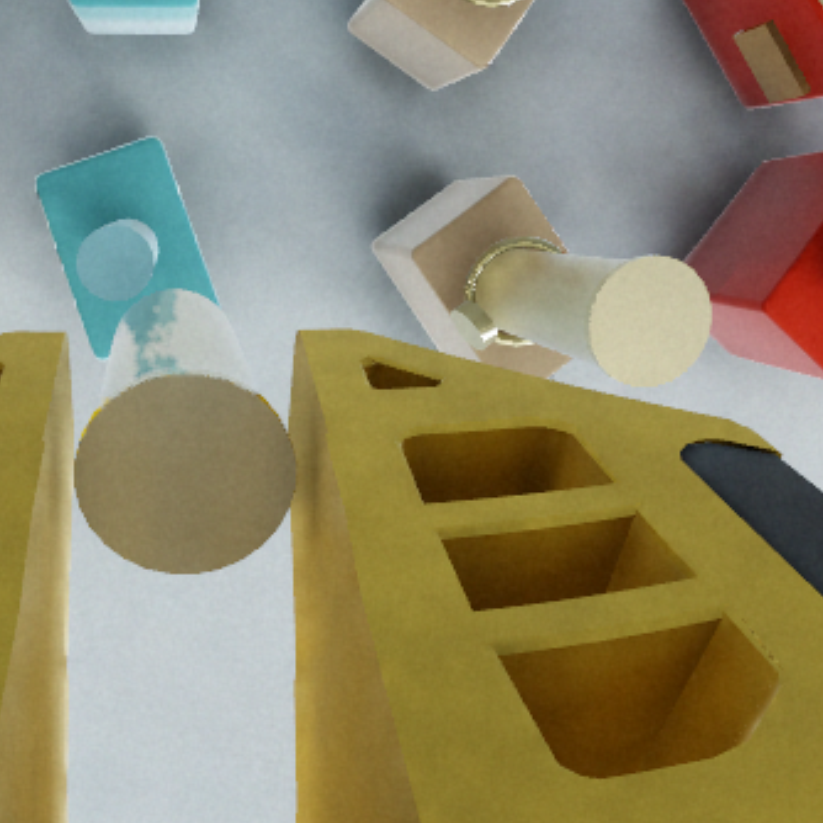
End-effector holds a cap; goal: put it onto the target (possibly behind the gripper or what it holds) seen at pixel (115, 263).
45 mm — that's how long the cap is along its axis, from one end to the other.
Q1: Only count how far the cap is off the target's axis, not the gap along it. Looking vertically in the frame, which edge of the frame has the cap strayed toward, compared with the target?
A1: The bottom edge
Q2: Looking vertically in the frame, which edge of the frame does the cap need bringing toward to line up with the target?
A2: The top edge
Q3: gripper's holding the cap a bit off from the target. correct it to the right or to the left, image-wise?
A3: to the left
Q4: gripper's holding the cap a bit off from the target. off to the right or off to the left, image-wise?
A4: to the right
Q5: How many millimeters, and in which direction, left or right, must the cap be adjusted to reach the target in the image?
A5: 6.9 mm, left
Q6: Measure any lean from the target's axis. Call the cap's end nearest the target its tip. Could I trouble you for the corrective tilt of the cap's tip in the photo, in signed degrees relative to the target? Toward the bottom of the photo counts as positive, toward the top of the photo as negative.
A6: +4.1°
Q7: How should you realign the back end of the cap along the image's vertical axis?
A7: Tilt it up
